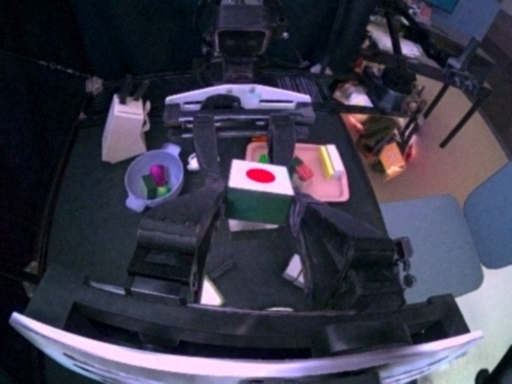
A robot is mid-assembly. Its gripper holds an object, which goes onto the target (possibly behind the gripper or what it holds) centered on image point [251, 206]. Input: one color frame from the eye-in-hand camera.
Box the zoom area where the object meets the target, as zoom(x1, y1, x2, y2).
zoom(170, 170, 330, 330)
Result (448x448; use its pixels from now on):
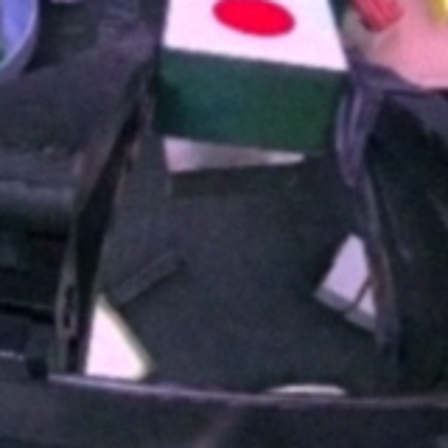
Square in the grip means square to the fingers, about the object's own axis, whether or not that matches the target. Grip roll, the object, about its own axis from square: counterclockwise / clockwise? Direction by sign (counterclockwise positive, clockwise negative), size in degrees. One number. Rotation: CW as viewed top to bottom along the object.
0
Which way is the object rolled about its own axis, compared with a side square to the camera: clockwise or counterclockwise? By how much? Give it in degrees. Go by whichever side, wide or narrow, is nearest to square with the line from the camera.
counterclockwise, 7 deg
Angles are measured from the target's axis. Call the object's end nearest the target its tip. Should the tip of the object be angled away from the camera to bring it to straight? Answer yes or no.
yes
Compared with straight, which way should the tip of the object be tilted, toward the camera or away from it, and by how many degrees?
Away from the camera, 30°
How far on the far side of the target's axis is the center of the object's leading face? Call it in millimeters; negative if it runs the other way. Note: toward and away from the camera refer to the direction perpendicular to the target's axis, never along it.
-11.8
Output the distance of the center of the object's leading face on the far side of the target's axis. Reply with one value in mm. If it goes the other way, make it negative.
-11.8
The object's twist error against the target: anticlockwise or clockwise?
The twist error is clockwise.
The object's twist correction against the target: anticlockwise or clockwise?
The twist correction is anticlockwise.
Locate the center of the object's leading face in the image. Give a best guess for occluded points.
x=237, y=98
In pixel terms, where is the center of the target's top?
x=229, y=103
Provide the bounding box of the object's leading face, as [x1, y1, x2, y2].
[149, 46, 325, 158]
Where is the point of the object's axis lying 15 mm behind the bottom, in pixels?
x=248, y=42
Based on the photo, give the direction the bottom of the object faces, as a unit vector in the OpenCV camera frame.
[-0.16, 0.85, 0.50]
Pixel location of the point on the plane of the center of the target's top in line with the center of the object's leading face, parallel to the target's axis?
x=229, y=143
